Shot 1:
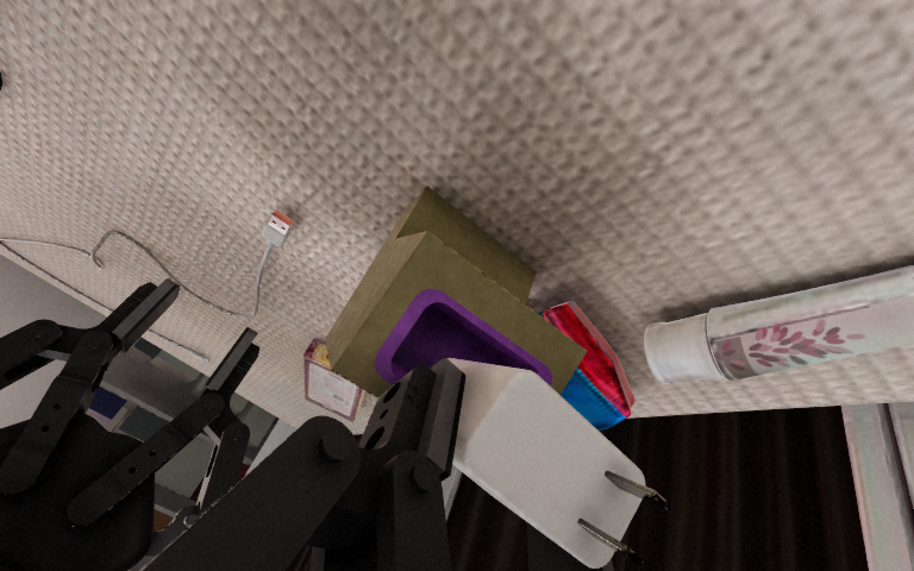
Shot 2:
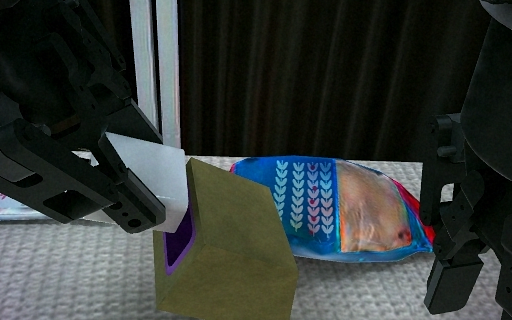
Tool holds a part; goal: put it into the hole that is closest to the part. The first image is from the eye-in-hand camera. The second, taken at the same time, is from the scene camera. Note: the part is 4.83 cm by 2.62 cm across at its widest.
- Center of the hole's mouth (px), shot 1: [469, 371]
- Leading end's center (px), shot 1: [474, 428]
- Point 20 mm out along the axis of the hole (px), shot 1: [491, 387]
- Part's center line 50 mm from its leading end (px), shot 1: [565, 471]
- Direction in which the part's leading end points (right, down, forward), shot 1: [-0.38, 0.09, 0.92]
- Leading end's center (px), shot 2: [179, 189]
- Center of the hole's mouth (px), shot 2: [177, 221]
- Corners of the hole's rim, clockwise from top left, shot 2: [185, 177], [193, 236], [168, 270], [163, 209]
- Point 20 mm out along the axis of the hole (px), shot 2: [145, 211]
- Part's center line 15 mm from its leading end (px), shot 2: [153, 185]
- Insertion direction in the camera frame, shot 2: [0.82, 0.34, 0.47]
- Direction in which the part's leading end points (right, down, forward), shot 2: [0.89, 0.21, 0.40]
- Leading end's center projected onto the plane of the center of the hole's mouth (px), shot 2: [187, 192]
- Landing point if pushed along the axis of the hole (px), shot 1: [469, 422]

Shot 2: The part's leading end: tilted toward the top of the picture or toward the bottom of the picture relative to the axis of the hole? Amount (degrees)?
Up, 7.9°

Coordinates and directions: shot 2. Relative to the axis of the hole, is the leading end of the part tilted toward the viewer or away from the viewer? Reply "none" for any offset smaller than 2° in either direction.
Toward

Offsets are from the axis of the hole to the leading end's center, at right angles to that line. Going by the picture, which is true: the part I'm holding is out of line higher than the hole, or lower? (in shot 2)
higher

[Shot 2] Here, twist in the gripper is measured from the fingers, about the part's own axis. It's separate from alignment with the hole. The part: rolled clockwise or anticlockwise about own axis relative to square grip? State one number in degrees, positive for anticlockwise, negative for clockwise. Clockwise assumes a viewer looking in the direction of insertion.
0.0

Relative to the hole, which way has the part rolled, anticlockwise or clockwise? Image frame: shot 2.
Clockwise

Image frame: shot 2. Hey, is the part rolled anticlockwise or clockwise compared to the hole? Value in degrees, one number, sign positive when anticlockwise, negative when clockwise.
-7.3

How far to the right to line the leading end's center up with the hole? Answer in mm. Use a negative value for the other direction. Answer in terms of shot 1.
0.0
